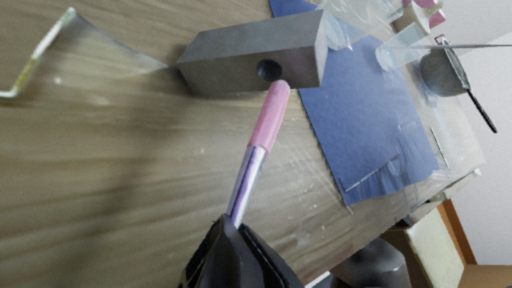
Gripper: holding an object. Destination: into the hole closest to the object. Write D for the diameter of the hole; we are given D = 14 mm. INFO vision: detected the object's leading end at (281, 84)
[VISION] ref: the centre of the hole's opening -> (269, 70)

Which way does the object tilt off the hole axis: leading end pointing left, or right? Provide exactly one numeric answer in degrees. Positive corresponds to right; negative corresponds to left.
1
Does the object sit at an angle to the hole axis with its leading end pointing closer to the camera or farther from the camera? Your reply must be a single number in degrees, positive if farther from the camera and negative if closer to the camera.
-1
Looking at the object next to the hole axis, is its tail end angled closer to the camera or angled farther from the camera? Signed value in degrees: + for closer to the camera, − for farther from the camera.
-1
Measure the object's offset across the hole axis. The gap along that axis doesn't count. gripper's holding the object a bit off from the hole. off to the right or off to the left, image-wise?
to the right
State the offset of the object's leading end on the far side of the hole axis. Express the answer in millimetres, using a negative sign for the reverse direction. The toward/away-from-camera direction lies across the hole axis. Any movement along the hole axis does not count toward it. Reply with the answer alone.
1
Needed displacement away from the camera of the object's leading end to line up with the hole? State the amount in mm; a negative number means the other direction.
-1
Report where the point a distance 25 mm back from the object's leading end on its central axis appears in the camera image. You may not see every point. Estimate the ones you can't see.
(269, 119)
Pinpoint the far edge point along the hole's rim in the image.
(266, 80)
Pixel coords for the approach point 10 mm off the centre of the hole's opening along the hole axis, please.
(264, 82)
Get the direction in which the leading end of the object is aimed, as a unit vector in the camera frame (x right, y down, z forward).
[0.29, -0.78, 0.55]
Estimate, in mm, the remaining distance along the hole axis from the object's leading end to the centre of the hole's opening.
5 mm
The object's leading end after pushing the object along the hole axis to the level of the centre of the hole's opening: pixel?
(284, 77)
